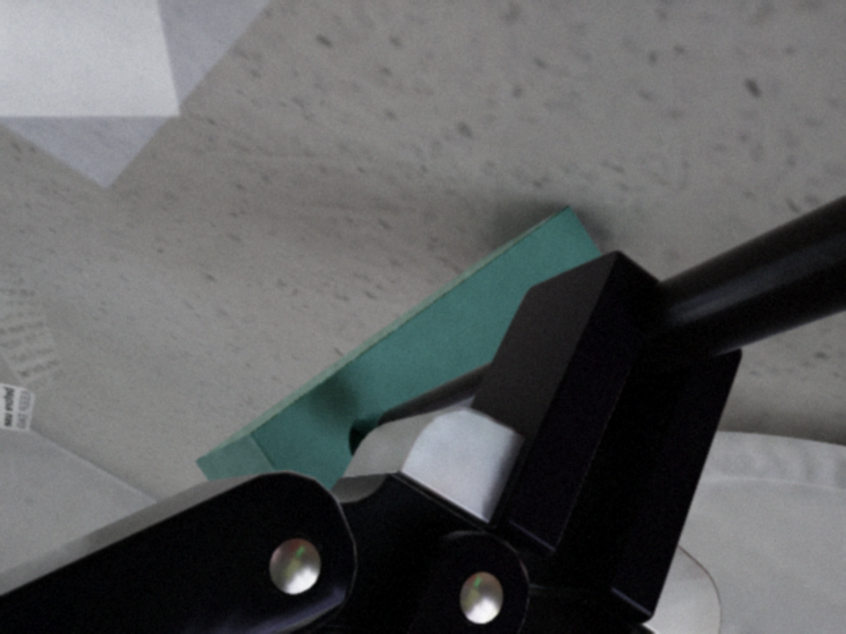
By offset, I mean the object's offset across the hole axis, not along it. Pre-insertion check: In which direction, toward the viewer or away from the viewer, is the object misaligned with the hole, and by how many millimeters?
Toward the viewer, 2 mm
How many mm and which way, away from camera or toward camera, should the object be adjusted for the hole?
2 mm away from the camera.
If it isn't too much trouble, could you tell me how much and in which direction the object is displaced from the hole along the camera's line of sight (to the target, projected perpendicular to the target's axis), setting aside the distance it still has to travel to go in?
2 mm toward the camera
